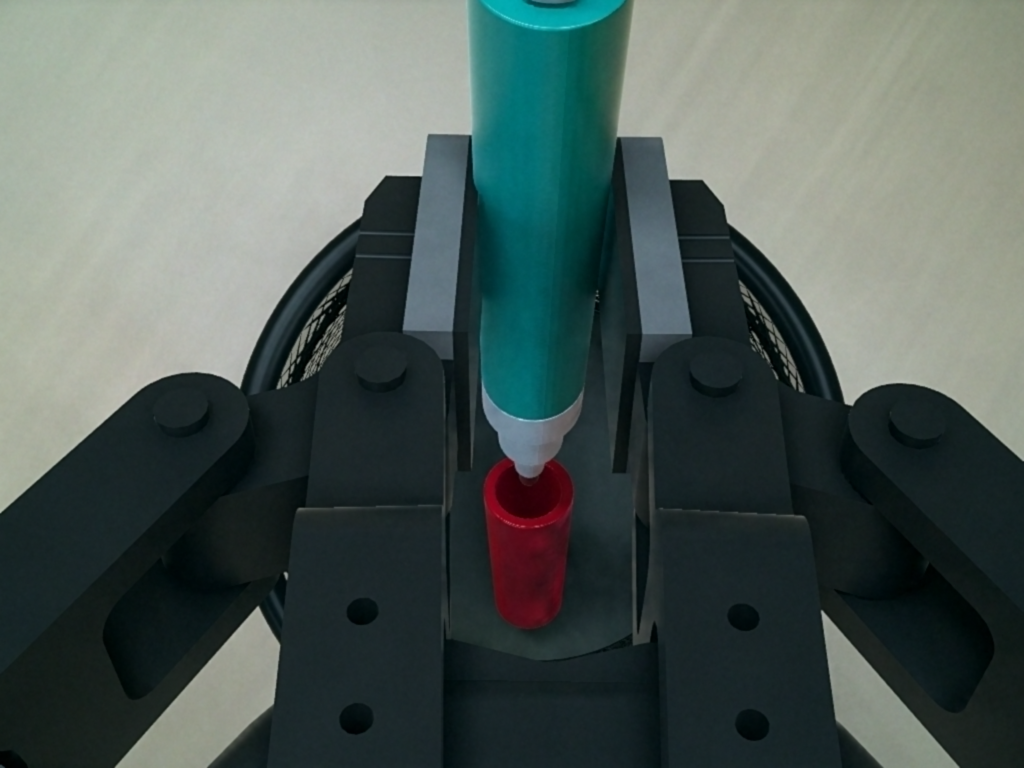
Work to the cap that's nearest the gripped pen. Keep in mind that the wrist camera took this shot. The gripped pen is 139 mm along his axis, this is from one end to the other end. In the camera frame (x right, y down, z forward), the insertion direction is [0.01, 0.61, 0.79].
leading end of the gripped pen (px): [528, 479]
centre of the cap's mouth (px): [528, 489]
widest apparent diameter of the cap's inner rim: 67 px
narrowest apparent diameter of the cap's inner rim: 56 px
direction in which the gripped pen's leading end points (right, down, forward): [0.00, 0.44, 0.90]
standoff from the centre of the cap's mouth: 1.9 mm
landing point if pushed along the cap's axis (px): [528, 484]
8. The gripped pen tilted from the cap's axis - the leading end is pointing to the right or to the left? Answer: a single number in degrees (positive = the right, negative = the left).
-1
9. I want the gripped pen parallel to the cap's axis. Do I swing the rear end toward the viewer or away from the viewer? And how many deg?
away, 12°
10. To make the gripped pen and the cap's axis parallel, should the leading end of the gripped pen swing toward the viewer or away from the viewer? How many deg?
toward, 12°
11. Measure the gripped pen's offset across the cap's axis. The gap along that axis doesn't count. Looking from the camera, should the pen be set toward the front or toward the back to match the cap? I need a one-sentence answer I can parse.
It should be set toward the front.
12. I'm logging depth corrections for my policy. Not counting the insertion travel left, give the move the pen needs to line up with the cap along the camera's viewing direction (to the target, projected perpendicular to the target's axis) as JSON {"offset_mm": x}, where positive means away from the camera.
{"offset_mm": -1.0}
